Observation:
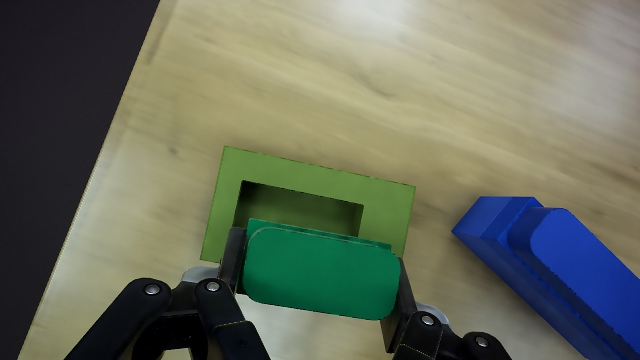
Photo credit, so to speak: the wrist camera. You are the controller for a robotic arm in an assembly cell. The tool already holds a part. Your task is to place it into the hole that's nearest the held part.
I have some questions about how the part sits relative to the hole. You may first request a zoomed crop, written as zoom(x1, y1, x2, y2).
zoom(110, 70, 400, 360)
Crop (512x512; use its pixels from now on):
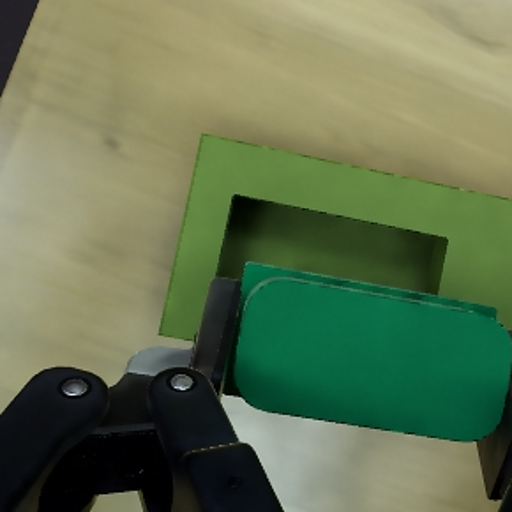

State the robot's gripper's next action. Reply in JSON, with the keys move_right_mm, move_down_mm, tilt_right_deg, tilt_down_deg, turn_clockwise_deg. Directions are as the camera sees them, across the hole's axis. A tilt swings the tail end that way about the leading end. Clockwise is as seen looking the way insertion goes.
{"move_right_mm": -3.2, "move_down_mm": -17.1, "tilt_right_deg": -1, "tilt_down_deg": 2, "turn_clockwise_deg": 1}

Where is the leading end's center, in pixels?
[344, 333]

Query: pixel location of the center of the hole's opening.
[331, 272]

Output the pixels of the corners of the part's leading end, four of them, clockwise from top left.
[246, 260], [458, 299], [440, 405], [224, 370]

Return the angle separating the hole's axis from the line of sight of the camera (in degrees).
6 degrees

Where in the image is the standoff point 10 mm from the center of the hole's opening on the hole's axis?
[334, 274]

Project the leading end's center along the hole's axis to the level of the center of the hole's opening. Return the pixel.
[341, 330]
